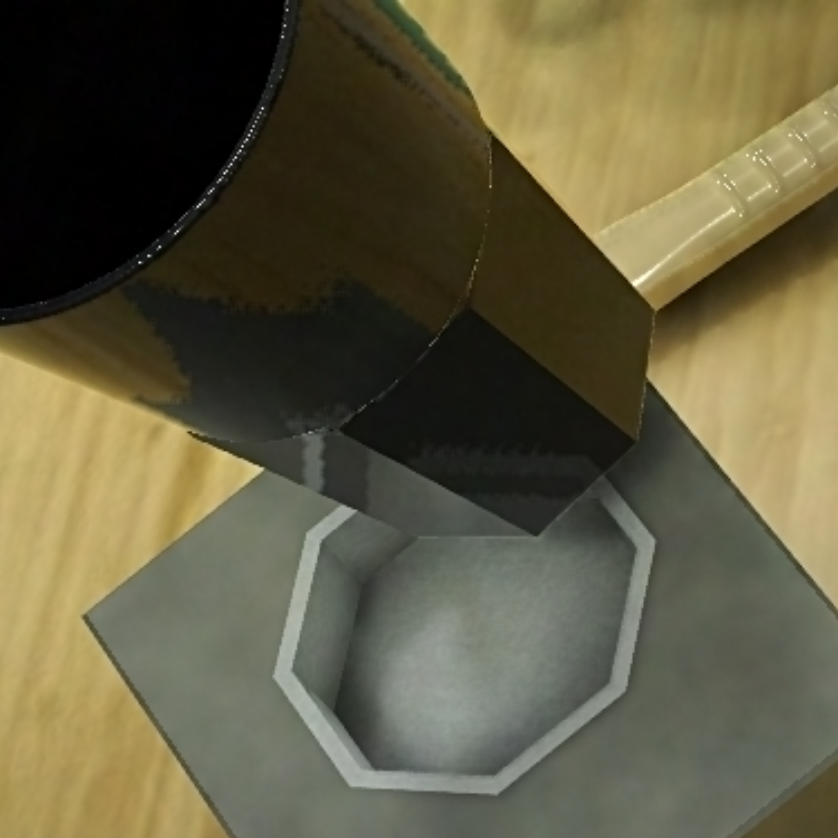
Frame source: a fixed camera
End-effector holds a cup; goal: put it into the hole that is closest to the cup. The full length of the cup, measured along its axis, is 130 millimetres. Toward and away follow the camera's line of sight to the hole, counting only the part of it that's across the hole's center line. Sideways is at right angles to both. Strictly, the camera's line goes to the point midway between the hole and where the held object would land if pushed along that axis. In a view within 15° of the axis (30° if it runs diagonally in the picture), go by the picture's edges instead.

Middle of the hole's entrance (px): [462, 609]
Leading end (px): [503, 383]
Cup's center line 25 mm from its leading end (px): [426, 326]
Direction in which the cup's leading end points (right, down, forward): [0.47, 0.32, 0.82]
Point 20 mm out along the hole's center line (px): [410, 552]
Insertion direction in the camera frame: [0.39, 0.45, 0.80]
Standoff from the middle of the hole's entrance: 9.2 mm
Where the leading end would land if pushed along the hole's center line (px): [526, 410]
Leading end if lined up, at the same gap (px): [438, 583]
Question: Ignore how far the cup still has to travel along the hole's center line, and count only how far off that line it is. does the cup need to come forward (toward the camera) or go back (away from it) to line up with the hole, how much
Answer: forward, 20.4 mm
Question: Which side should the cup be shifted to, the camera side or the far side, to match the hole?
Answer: The camera side, 20.4 mm.
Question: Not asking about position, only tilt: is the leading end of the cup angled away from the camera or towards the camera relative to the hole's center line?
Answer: Away
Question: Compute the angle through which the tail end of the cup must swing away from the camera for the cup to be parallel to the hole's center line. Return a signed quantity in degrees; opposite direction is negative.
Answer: 2.5
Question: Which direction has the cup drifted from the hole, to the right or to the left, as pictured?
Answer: It has drifted to the right.
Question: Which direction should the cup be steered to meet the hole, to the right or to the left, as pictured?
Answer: It should be steered to the left.
